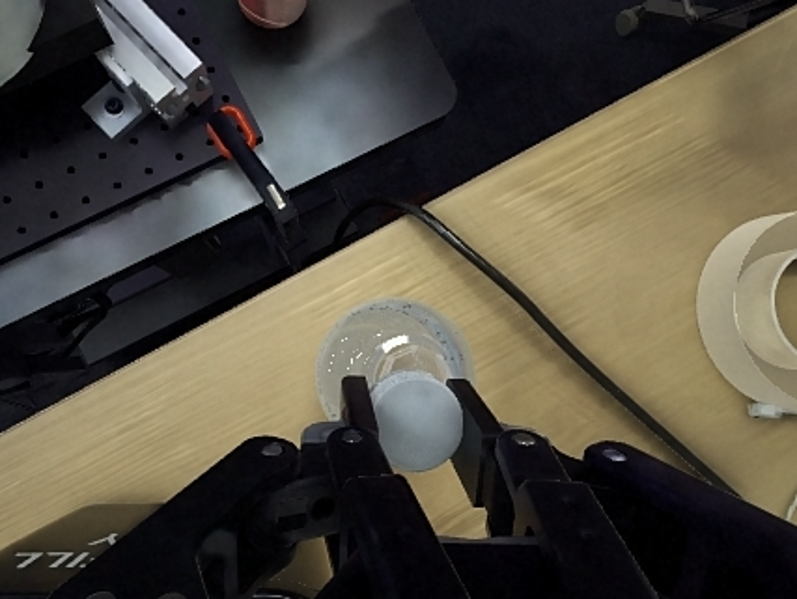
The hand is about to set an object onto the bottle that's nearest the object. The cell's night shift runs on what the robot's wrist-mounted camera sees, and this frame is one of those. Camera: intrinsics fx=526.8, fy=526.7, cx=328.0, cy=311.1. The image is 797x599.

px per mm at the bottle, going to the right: 3.1
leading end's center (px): (408, 416)
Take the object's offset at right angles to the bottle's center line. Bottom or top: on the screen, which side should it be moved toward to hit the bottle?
top
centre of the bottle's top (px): (418, 381)
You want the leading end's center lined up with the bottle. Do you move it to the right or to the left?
right
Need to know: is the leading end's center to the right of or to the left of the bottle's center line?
left
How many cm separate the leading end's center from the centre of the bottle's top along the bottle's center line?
Unclear when looking along the axis: probably 0.10 to 1.90 cm. A side view would settle it.
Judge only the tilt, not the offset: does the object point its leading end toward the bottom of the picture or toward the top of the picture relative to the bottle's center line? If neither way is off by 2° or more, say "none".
up
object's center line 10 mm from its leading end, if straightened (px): (414, 420)
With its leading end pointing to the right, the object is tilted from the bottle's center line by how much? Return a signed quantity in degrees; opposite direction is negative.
0
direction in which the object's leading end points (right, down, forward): [-0.04, 0.00, 1.00]
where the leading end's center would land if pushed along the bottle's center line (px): (403, 413)
